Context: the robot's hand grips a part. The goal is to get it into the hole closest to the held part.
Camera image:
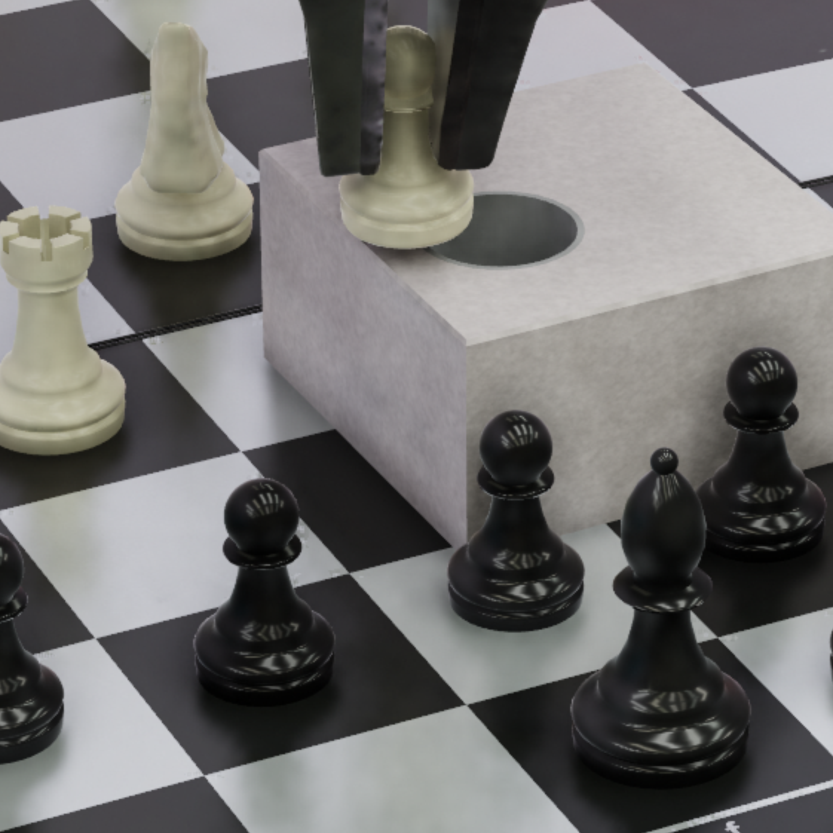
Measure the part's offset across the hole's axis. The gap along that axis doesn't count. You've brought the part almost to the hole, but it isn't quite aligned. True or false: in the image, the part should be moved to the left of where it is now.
False

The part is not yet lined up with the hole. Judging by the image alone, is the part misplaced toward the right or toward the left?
Toward the left

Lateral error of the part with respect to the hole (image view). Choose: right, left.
Left

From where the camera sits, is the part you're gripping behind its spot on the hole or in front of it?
In front

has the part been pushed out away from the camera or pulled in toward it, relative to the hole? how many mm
pulled in toward the camera, 3 mm
